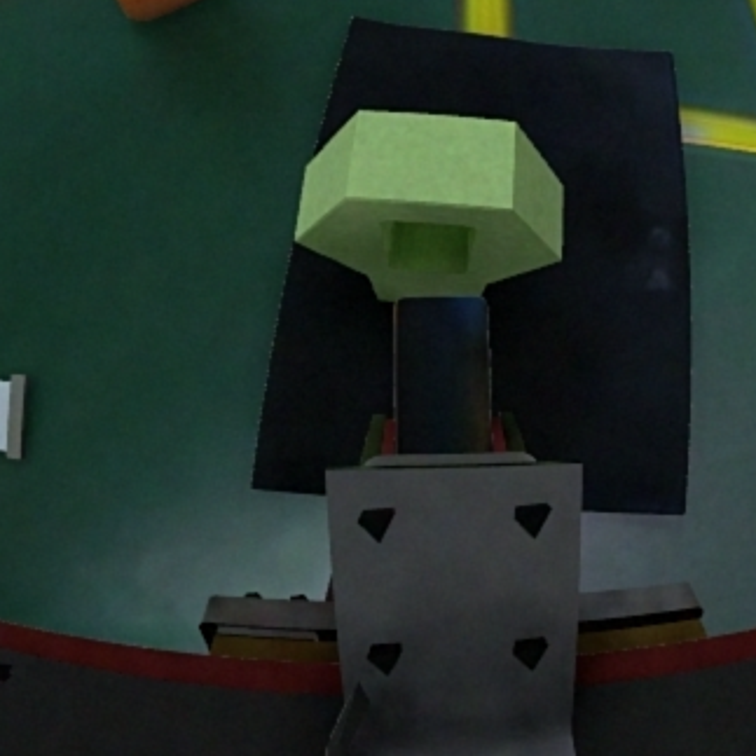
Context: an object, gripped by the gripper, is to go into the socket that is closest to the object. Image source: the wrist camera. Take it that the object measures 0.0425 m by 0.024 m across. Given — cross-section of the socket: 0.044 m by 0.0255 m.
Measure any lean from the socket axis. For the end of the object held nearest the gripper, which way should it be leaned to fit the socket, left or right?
left

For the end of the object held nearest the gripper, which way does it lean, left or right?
right

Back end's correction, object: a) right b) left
b

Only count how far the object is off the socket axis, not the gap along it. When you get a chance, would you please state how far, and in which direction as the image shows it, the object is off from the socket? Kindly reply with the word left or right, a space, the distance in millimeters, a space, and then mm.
right 4.9 mm

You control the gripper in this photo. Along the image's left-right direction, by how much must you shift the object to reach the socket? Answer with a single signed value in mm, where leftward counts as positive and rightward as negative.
+4.9 mm
